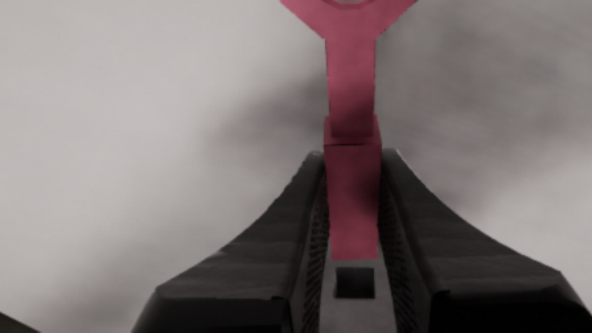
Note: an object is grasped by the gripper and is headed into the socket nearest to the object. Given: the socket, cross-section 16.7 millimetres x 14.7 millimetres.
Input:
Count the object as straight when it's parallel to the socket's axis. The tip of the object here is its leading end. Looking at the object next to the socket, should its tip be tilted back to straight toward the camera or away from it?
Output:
Its tip should be tilted back toward the camera.

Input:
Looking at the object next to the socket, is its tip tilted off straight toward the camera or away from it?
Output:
Its tip is tilted off away from the camera.

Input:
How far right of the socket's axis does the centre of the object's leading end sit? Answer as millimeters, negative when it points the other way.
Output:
0

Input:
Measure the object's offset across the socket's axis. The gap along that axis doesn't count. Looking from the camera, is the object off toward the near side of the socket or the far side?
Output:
Near side

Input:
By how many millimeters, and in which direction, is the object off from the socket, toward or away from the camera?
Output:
8 mm toward the camera

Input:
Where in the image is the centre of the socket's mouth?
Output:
(354, 282)

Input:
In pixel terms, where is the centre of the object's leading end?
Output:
(353, 242)

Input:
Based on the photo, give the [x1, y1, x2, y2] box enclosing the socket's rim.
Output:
[332, 267, 375, 298]

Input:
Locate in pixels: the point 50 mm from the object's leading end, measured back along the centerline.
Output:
(351, 134)

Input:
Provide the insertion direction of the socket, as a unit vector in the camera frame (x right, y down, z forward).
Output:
[0.03, 0.92, 0.40]

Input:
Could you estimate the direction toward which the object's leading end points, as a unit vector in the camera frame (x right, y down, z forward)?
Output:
[0.02, 0.85, 0.53]

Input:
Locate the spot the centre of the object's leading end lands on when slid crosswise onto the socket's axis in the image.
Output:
(352, 227)

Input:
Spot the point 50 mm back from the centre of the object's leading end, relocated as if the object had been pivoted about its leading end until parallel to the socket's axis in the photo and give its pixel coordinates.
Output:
(350, 120)

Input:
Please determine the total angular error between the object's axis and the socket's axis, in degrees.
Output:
9°
